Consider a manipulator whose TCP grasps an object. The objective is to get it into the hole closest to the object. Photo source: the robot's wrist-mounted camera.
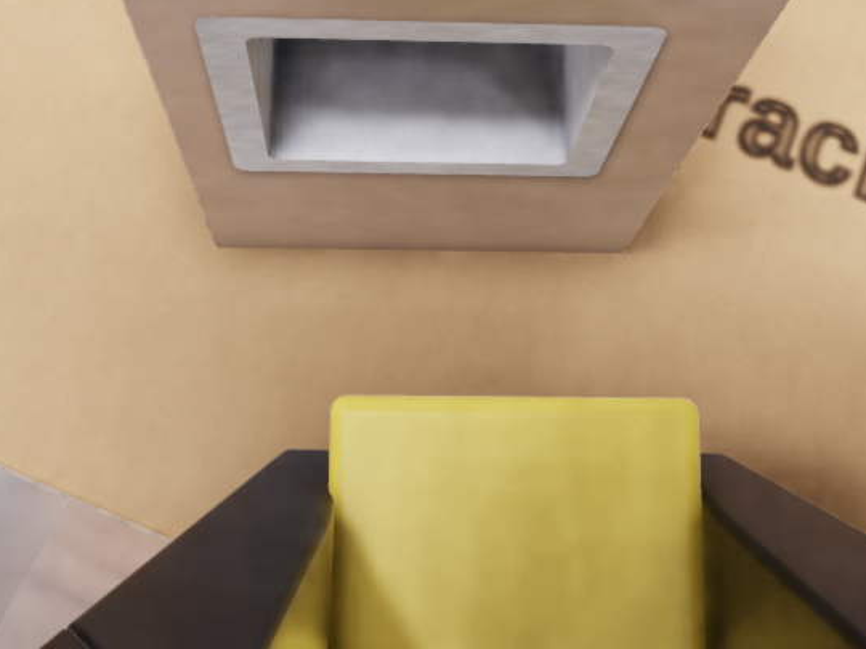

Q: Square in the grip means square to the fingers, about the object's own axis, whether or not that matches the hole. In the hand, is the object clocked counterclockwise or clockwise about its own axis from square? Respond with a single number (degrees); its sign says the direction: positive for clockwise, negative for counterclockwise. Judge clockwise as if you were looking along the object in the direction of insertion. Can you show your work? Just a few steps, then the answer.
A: Across its leading end, its midline runs from (340, 406) to (668, 409)
Square in the fingers, that would run from (339, 406) to (667, 409)
So it's rolled about 2° counterclockwise
Answer: -2

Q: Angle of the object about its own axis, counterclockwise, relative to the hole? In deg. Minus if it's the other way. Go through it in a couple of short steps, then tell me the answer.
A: Across its leading end, its midline runs from (340, 406) to (668, 409)
Matched to the hole, that would run from (339, 406) to (667, 409)
So it's rolled about 2° counterclockwise
Answer: 2

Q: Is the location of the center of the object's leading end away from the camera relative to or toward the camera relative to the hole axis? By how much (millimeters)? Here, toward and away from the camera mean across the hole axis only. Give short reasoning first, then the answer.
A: Leading end at (504, 407), hole at (424, 108)
Gap along the axis ≈ 24.7 mm
Pushed straight in, it lands at (501, 109)
Its miss has a component of 0.9 px away from the camera
Scale that way ≈ 4.39 px/mm
Offset = 0.9 / 4.39 = 0.2 mm
Answer: away, 0.2 mm

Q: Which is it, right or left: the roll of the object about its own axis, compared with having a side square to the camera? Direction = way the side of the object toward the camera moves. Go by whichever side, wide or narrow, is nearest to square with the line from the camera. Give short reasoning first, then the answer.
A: Across its leading end, its midline runs from (340, 406) to (668, 409)
Square to the camera, that would run from (340, 407) to (670, 408)
So it's rolled about 3° right
Answer: right

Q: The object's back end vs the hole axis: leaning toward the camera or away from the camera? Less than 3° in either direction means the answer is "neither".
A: away

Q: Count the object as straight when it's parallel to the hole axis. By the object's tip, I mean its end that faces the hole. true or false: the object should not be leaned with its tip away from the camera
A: false
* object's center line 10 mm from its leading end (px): (505, 541)
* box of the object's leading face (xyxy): [329, 393, 701, 419]
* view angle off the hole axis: 69°
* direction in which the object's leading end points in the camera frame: [0.01, -0.98, 0.22]
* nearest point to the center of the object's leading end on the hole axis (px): (422, 407)
